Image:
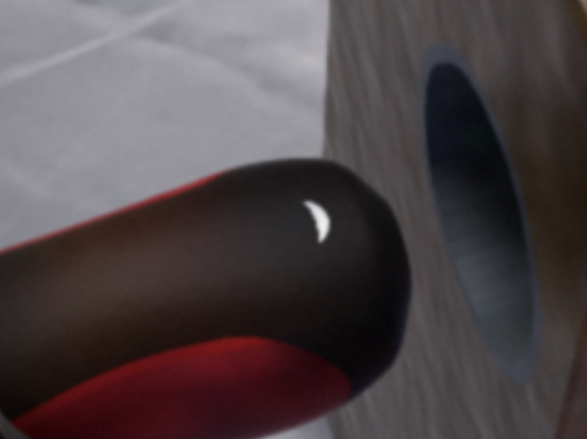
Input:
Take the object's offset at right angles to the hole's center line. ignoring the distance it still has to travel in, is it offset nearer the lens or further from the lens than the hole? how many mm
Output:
further from the lens, 10.3 mm
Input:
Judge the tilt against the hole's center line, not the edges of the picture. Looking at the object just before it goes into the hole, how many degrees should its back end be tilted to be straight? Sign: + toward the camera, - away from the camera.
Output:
+5°
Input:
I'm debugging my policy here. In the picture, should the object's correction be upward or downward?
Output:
Upward
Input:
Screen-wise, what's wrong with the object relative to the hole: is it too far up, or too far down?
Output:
It's too far down on the screen.
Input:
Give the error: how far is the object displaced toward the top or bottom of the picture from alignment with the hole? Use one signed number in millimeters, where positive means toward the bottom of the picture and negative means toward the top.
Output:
+0.8 mm
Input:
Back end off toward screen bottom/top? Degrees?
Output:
Toward screen bottom, 3°
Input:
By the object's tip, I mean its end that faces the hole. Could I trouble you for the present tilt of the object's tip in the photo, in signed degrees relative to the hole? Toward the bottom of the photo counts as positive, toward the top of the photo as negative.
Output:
-3°
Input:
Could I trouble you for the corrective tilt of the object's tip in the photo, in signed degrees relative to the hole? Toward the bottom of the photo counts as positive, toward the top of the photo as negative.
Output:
+3°
